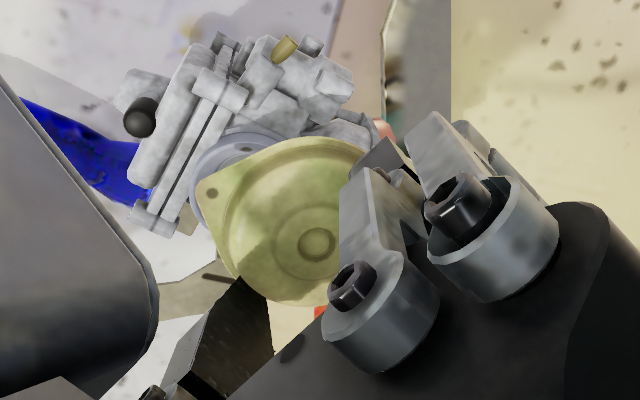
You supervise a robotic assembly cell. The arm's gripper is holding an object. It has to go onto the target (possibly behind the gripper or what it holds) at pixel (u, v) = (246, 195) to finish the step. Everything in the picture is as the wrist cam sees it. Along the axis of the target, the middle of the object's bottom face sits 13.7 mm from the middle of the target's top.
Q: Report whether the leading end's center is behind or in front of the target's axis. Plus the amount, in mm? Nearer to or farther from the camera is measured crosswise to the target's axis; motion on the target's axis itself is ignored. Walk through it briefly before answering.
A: Leading end at (309, 224), target at (246, 195)
Gap along the axis ≈ 13.7 mm
Pushed straight on, it lands at (306, 202)
Its miss has a component of 7.4 px away from the viewer
Scale that way ≈ 3.0 px/mm
Offset = 7.4 / 3.0 = 2.5 mm
Answer: behind, 2.5 mm
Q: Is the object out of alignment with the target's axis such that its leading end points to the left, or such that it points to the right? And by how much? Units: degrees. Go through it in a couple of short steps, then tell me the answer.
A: Leading end at (309, 224)
10 mm back along its center line: (315, 241)
If it were straight, that would be at (311, 243)
The difference has a component of 4.4 px to the right
At about 3.76 px/mm, that's 4.4 / 3.76 = 1.2 mm
Its rear end leans asin(1.2 / 10) = 7° that way, so its leading end points to the left
Answer: left, 7°
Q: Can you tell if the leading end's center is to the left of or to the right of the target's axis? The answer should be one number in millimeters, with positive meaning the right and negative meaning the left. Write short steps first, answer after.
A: Leading end at (309, 224), target at (246, 195)
Gap along the axis ≈ 13.7 mm
Pushed straight on, it lands at (306, 202)
Its miss has a component of 60.2 px to the right
Scale that way ≈ 3.36 px/mm
Offset = 60.2 / 3.36 = 17.9 mm
Answer: 17.9
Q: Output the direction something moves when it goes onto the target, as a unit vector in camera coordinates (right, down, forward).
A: [-0.06, -0.45, 0.89]
